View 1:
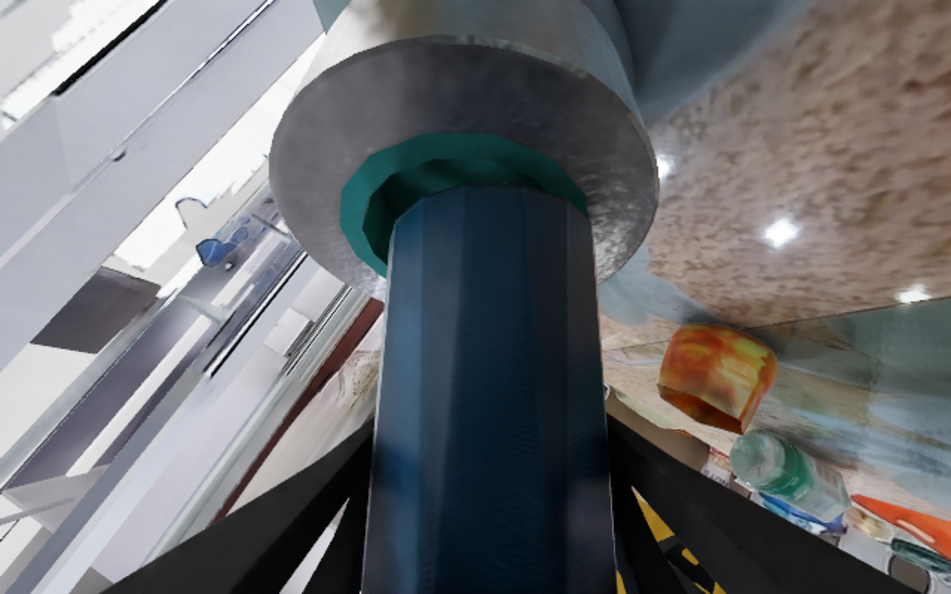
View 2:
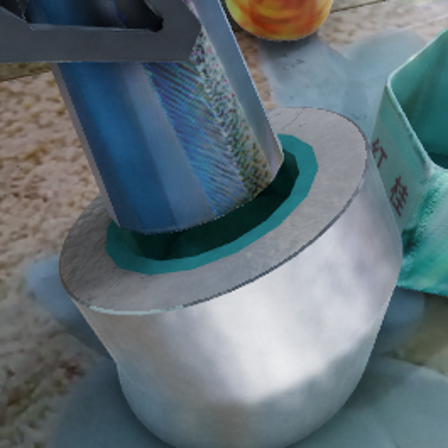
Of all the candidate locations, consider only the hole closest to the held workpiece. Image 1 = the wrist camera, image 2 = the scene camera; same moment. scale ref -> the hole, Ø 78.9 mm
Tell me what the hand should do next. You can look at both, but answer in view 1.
Swing the held workpiece's back end 4° towards the camera, pivoting on its leading end. Move the held workpiece 11 mm left. Then slide it straight in.
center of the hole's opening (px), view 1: (464, 243)
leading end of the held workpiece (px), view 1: (490, 253)
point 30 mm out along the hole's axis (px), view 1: (460, 309)
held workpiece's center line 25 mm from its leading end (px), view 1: (490, 311)
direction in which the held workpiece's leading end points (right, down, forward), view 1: [0.03, -0.90, 0.43]
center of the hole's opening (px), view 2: (209, 198)
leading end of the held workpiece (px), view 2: (196, 181)
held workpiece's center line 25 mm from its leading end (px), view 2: (174, 129)
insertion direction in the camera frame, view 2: [0.33, 0.71, 0.63]
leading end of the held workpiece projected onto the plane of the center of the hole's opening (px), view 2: (201, 189)
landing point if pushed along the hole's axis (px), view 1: (491, 245)

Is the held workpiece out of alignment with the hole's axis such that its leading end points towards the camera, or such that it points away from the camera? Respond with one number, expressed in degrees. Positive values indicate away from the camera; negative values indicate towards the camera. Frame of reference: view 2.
-1

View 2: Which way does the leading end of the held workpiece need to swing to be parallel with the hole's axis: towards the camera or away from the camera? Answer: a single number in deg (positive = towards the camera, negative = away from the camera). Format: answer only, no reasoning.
-1
